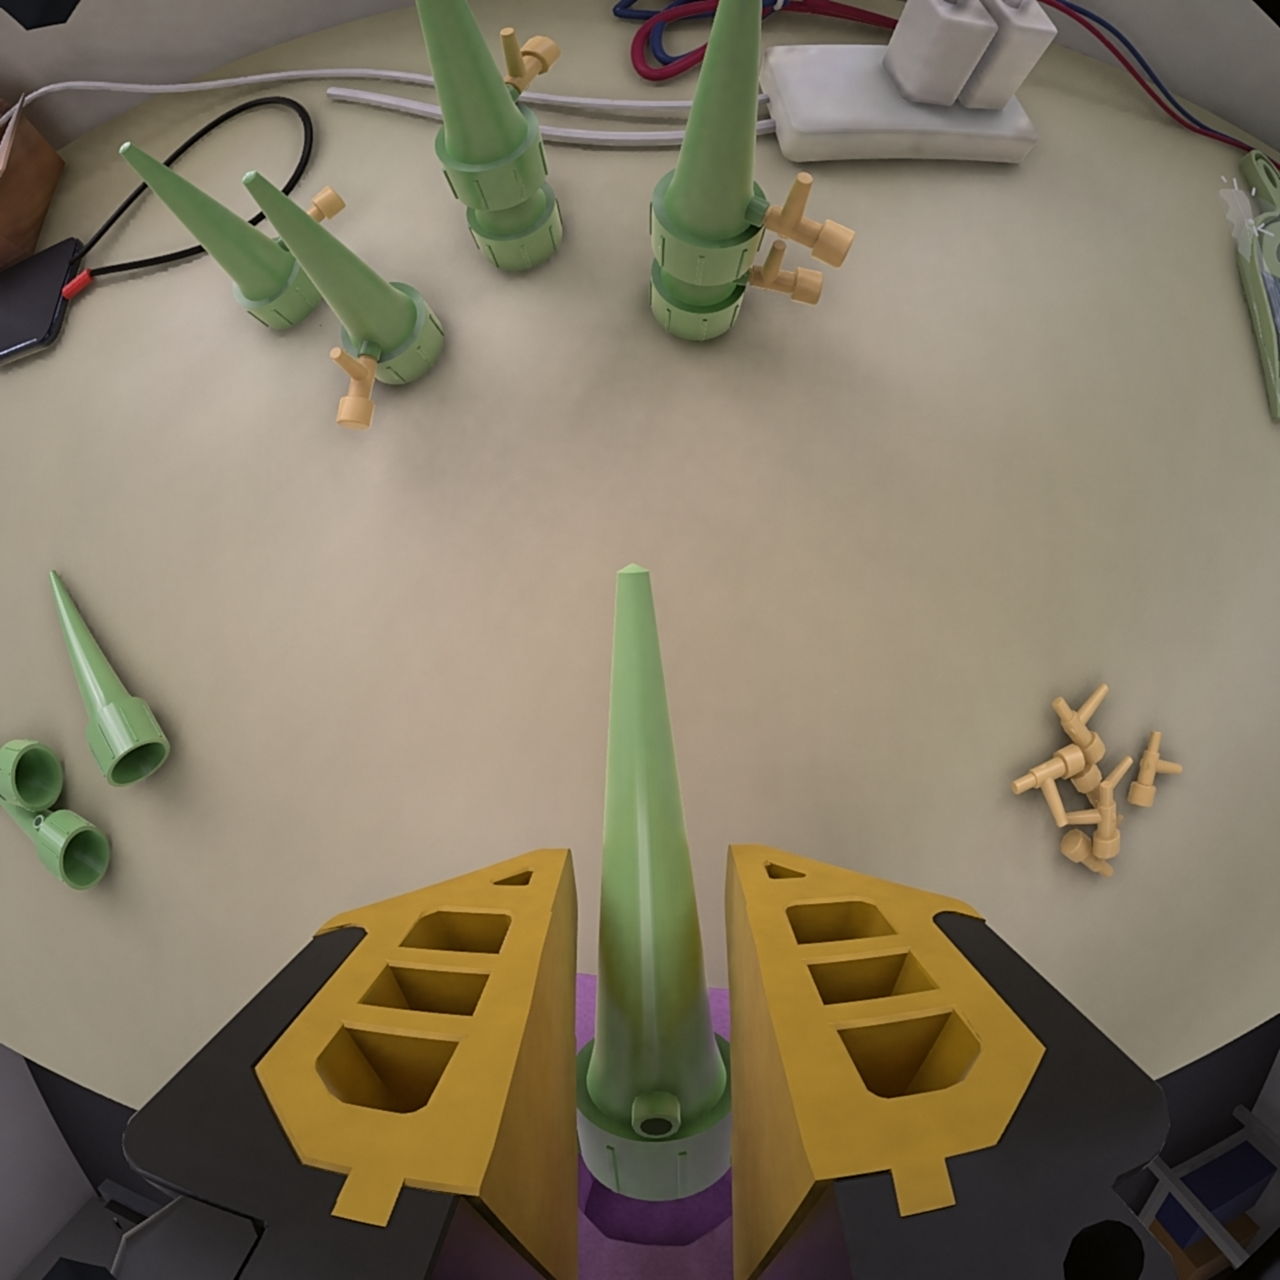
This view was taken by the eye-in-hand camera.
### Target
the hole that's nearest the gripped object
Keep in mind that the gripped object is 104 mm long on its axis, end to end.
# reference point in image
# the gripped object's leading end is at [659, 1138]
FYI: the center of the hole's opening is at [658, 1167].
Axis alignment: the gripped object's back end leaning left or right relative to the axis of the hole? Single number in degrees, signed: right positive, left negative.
1
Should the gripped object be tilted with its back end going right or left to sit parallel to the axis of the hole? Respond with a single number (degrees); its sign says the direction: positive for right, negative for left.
-1
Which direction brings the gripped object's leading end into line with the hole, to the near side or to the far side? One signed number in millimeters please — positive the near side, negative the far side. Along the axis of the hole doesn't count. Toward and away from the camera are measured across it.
2.7
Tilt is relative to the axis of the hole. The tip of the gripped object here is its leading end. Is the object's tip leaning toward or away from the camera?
It's leaning toward the camera.
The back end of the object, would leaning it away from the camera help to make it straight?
No
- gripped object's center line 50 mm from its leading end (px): [651, 944]
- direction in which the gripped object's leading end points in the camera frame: [0.04, 0.98, 0.19]
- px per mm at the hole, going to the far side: 4.2
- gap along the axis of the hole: 8.6 mm
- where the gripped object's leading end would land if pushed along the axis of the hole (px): [660, 1155]
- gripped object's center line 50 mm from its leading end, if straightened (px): [649, 978]
